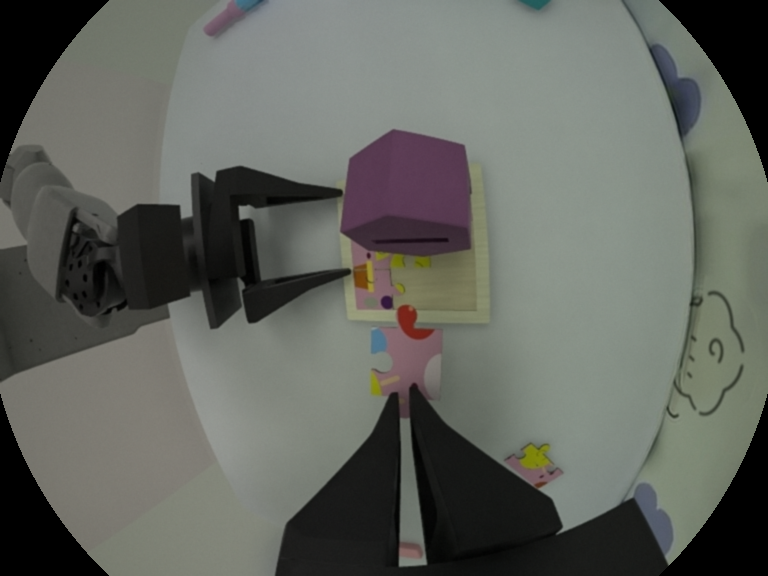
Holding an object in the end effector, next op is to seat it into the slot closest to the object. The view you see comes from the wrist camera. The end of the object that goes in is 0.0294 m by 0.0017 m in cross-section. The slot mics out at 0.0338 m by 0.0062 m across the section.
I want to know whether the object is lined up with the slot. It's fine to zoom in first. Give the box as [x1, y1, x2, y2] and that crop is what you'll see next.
[310, 210, 560, 460]
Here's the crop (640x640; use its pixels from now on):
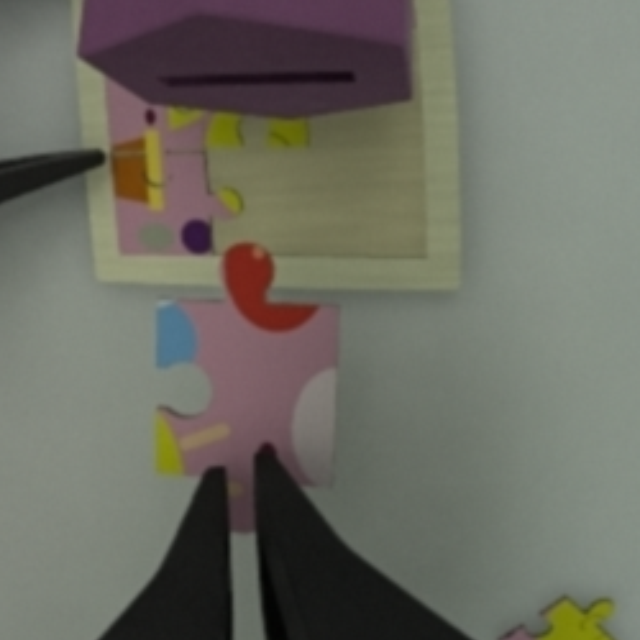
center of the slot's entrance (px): (255,79)
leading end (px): (246,241)
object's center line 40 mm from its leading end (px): (245,484)
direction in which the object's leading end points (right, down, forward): [0.00, -1.00, 0.07]

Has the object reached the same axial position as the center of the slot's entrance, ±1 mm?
no
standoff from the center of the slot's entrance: 0.0278 m
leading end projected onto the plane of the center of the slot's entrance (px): (255,73)

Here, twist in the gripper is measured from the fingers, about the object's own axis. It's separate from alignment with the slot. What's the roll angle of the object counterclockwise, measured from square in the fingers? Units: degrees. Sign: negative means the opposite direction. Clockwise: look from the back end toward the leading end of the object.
+14

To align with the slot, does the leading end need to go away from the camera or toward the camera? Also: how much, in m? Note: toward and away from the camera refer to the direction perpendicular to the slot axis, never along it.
away, 0.0031 m

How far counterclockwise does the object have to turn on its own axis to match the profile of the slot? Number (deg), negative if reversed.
+5

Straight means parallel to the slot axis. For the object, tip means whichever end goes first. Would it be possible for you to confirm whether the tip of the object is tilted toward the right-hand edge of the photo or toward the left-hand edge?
It is tilted toward the left-hand edge.
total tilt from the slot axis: 5 degrees
